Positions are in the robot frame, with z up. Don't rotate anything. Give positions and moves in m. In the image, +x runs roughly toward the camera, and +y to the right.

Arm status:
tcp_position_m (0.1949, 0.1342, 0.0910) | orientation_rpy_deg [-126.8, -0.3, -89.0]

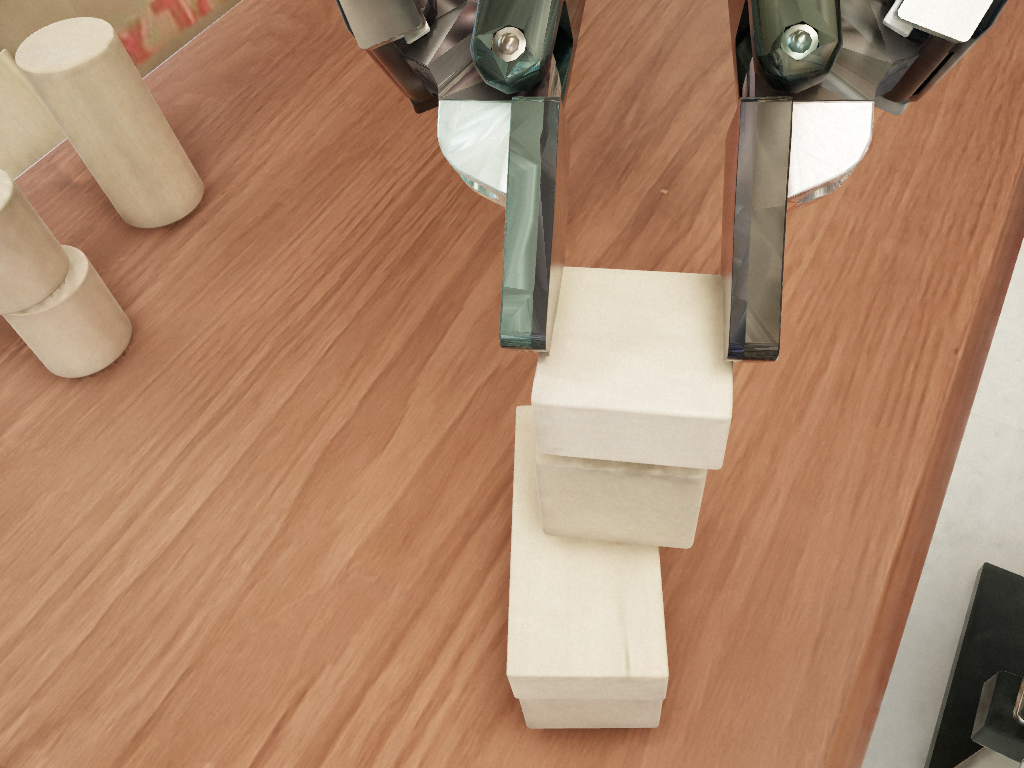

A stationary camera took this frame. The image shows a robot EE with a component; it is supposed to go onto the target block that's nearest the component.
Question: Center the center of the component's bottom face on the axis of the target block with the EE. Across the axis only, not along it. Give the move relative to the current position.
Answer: (-0.0034, -0.0018, 0.0000)
